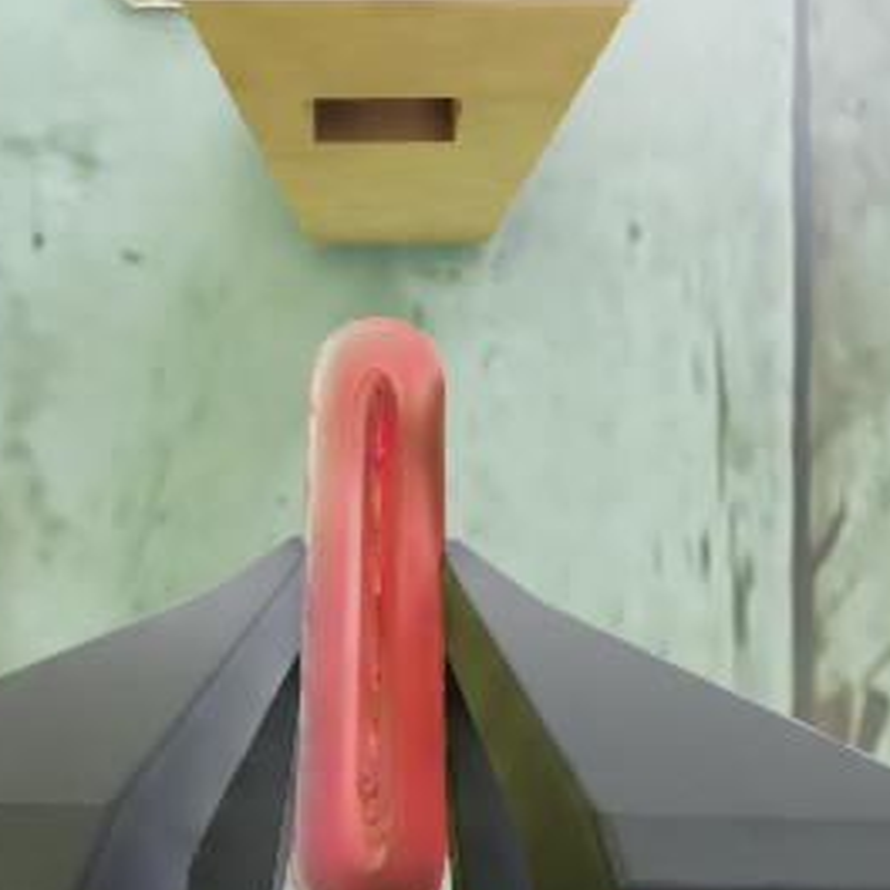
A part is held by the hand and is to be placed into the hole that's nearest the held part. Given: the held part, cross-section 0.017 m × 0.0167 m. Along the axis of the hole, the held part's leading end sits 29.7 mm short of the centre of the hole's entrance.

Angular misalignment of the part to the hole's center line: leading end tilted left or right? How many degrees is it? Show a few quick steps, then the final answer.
Leading end at [381, 327]
50 mm back along its center line: [374, 753]
If it were straight, that would be at [382, 739]
The difference has a component of 7.8 px left
At about 8.34 px/mm, that's 7.8 / 8.34 = 0.9 mm
Its rear end leans asin(0.9 / 50) = 1° that way, so its leading end points right
Answer: right, 1°

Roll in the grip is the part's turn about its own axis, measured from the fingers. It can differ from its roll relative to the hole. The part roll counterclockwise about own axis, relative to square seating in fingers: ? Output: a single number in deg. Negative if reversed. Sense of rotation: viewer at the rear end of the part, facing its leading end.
4

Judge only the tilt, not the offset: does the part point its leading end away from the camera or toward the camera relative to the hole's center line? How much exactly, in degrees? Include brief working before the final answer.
If it were straight, the part would be seen about 85° from end-on
It's seen about 79° from end-on
Its rear end leans 85 - 79 = 6° toward the camera, so its leading end points away from the camera
Answer: away, 6°

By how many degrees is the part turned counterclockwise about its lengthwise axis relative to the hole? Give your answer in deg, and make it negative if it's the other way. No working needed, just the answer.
3

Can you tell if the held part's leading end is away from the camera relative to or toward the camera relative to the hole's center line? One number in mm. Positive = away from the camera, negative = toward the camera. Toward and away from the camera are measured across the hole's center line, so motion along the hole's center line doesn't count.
-1.6

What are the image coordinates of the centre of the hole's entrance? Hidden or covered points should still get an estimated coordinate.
[383, 122]

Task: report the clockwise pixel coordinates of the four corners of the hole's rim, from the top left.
[300, 98], [464, 97], [453, 142], [313, 143]

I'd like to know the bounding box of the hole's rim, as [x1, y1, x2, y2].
[300, 97, 464, 143]

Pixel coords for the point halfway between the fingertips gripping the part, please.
[375, 585]

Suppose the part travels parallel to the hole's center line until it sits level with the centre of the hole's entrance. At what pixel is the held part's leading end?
[381, 118]
